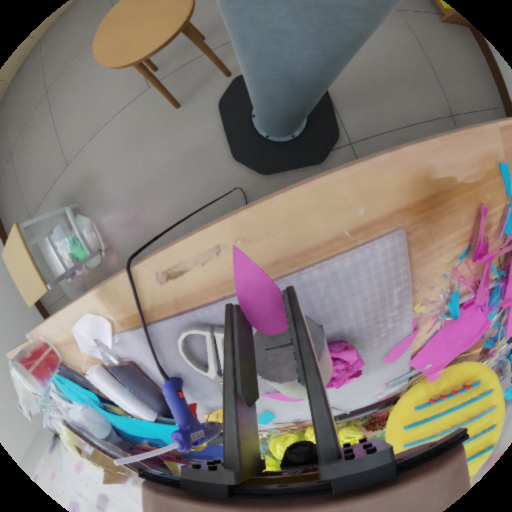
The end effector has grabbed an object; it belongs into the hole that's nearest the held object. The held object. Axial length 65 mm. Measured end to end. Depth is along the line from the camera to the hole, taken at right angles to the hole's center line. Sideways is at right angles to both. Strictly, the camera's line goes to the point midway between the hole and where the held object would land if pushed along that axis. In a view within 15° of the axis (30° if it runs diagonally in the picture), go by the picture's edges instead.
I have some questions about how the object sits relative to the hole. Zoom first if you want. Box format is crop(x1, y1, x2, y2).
crop(180, 180, 360, 360)
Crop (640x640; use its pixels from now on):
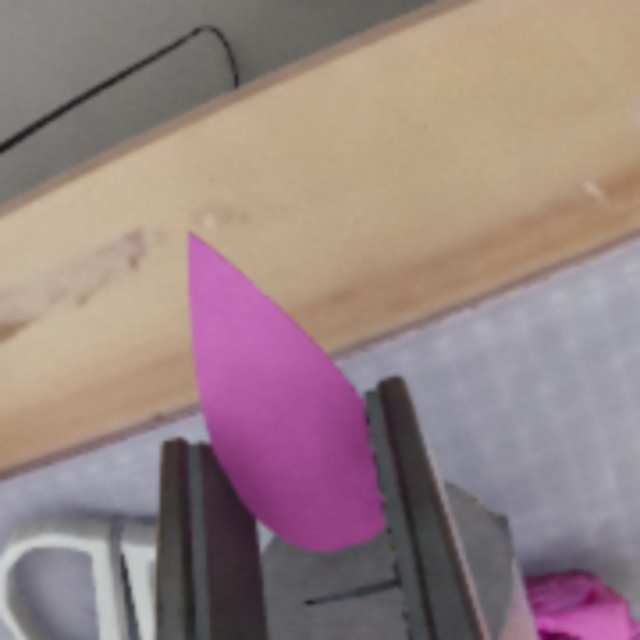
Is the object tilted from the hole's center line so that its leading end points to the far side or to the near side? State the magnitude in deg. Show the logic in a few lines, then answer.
Leading end at [348, 545]
50 mm back along its center line: [233, 319]
If it were straight, that would be at [229, 367]
The difference has a component of 44.8 px to the far side
At about 4.57 px/mm, that's 44.8 / 4.57 = 9.8 mm
Its tail end leans asin(9.8 / 50) = 11° that way, so its leading end points to the near side
Answer: 11° to the near side
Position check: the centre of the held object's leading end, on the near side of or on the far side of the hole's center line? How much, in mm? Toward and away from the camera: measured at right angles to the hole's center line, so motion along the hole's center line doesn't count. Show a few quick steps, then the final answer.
Leading end at [348, 545], hole at [372, 589]
Gap along the axis ≈ 13.7 mm
Pushed straight in, it lands at [370, 577]
Its miss has a component of 10.6 px to the far side
Scale that way ≈ 4.42 px/mm
Offset = 10.6 / 4.42 = 2.4 mm
Answer: 2.4 mm to the far side
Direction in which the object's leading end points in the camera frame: [0.38, 0.83, 0.40]
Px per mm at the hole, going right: 5.3
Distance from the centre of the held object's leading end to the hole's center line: 2.6 mm
